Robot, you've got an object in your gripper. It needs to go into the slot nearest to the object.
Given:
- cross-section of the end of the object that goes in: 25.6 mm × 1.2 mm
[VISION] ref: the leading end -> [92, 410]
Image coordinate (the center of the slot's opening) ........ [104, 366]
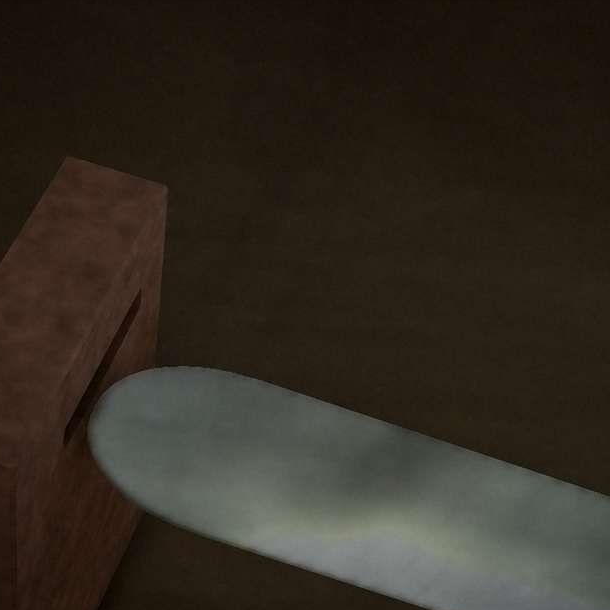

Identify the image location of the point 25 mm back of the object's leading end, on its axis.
[265, 466]
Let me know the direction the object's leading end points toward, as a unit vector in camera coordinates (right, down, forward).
[-0.95, -0.32, -0.05]
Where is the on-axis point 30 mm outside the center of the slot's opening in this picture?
[308, 429]
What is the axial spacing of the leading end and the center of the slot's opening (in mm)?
1.1 mm
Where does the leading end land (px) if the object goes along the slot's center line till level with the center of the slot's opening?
[85, 407]
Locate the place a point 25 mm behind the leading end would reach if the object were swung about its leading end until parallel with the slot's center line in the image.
[265, 463]
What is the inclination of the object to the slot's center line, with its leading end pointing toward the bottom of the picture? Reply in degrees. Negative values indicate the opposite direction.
-1
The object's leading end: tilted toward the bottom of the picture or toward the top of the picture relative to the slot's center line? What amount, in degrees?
up, 1°
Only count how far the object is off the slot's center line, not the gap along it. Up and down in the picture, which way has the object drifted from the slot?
Down
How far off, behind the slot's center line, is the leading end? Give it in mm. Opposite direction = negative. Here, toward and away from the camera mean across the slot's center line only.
-3.2
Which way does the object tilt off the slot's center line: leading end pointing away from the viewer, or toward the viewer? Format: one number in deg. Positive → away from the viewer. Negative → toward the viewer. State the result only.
-6
